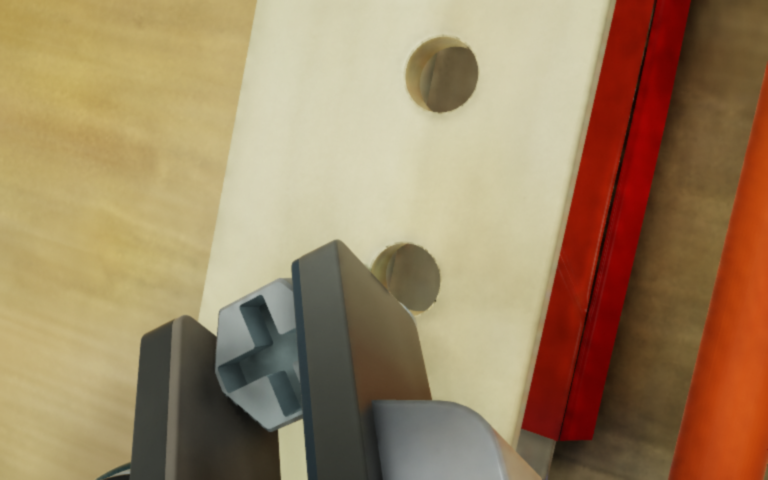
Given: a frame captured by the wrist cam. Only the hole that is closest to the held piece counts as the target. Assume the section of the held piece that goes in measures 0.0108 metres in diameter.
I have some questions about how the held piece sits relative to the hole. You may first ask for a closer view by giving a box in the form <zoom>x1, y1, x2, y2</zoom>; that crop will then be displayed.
<zoom>320, 180, 600, 460</zoom>
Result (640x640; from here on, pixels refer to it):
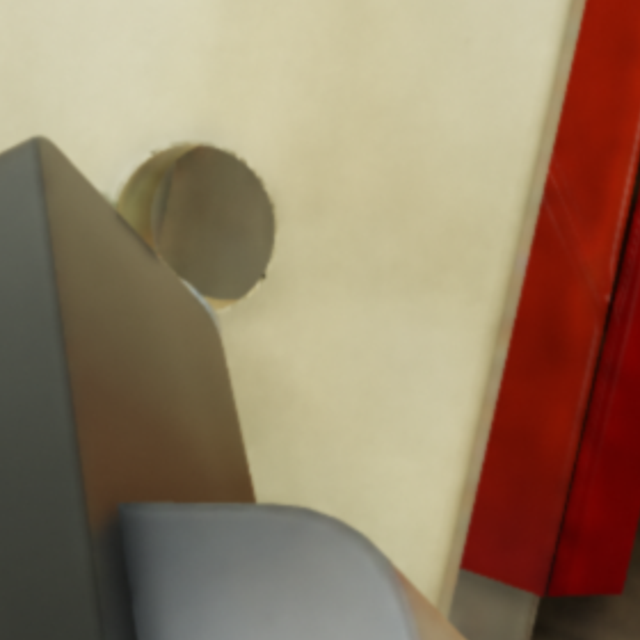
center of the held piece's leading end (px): x=181, y=333
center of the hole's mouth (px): x=192, y=229
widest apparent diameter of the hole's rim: 170 px
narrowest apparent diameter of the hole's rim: 160 px
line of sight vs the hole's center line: 18 degrees
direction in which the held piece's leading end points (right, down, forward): [0.33, 0.03, 0.94]
